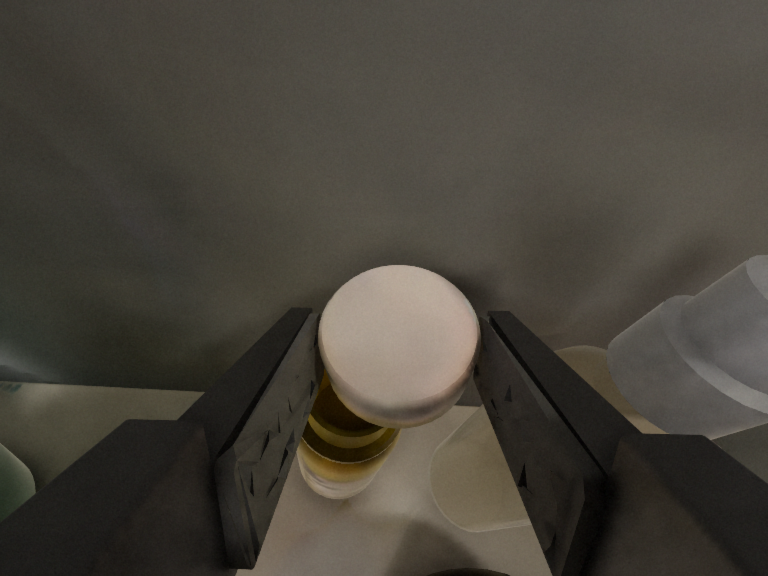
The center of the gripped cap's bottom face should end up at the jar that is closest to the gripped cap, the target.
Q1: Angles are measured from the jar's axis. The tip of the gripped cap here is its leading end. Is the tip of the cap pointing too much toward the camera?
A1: No
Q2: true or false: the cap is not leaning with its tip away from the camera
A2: false
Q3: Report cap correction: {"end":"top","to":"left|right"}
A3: {"end":"top","to":"right"}
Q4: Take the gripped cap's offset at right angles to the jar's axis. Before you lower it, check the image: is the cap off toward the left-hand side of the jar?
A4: No
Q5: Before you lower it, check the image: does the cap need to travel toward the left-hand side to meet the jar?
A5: Yes
